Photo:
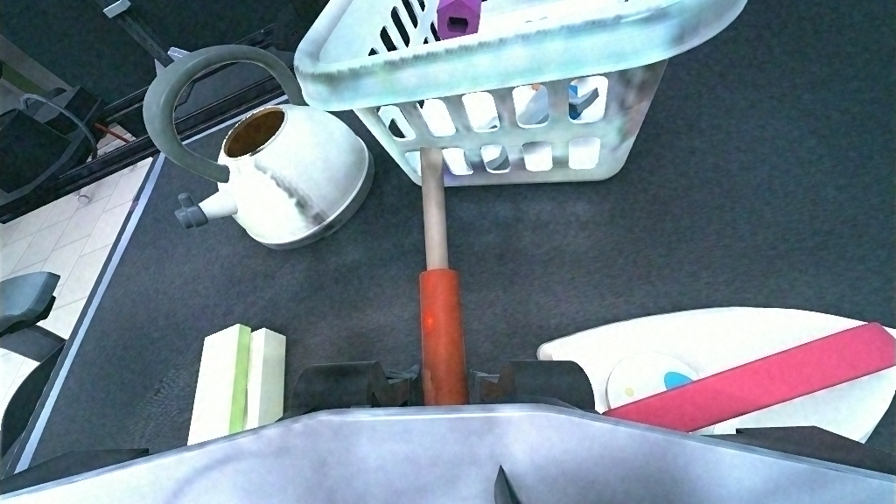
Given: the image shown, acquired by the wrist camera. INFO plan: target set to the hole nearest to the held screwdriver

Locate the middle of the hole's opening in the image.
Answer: [457, 25]
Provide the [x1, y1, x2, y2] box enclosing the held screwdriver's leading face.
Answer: [419, 146, 442, 151]
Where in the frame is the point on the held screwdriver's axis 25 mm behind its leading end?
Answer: [433, 185]
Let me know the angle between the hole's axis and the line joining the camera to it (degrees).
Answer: 27.4
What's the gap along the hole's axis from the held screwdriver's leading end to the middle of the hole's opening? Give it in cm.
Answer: 13.5 cm
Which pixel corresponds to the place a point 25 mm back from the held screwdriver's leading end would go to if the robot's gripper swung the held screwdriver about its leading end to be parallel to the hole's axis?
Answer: [423, 181]
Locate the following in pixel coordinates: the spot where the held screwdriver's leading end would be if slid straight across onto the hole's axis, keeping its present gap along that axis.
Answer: [430, 148]
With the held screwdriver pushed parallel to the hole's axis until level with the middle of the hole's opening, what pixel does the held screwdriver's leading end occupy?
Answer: [457, 25]
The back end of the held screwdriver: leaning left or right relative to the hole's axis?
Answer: right
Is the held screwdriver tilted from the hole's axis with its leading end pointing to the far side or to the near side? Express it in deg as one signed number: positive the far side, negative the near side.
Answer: -5.1
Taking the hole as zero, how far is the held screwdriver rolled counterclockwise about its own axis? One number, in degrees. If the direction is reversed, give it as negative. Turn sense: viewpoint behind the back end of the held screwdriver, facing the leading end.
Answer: -11.6
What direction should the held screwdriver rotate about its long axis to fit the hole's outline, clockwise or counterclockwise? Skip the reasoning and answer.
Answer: counterclockwise
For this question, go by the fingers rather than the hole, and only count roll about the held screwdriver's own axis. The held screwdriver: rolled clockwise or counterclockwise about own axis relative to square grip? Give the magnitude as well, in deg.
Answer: 12.3° clockwise
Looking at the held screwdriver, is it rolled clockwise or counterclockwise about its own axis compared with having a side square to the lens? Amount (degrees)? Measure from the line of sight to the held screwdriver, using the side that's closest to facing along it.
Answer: 11.9° clockwise
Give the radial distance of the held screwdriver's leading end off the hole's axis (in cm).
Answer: 0.0
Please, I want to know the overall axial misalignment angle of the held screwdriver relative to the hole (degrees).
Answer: 13.6
